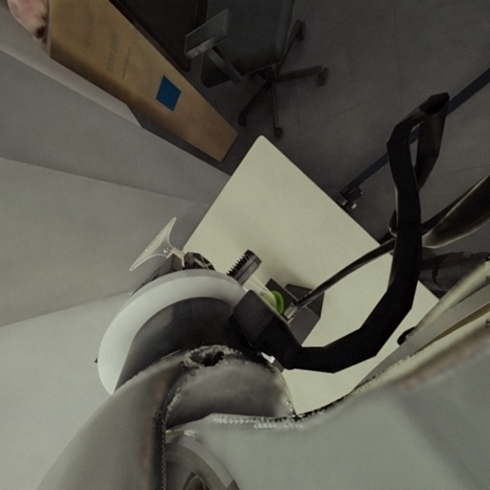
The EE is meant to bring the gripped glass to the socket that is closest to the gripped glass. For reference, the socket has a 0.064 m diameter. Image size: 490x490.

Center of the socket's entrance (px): (266, 311)
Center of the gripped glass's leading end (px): (261, 309)
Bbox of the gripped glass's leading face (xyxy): [248, 291, 276, 329]
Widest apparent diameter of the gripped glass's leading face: 39 px
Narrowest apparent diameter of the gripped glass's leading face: 26 px
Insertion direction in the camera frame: [0.77, 0.59, 0.25]
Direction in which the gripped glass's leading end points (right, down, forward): [0.70, 0.58, 0.41]
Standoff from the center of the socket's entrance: 9 mm
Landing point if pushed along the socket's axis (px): (265, 311)
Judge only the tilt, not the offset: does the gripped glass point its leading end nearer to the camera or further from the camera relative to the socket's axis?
Further
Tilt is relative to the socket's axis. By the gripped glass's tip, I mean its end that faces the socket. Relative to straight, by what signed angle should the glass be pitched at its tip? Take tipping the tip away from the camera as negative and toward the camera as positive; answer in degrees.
+10°
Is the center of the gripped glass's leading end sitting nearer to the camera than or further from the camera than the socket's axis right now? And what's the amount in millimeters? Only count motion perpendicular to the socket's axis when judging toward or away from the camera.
Unclear from this view: somewhere between 3 mm nearer and 9 mm further. I'd look again from closer, or from another side.
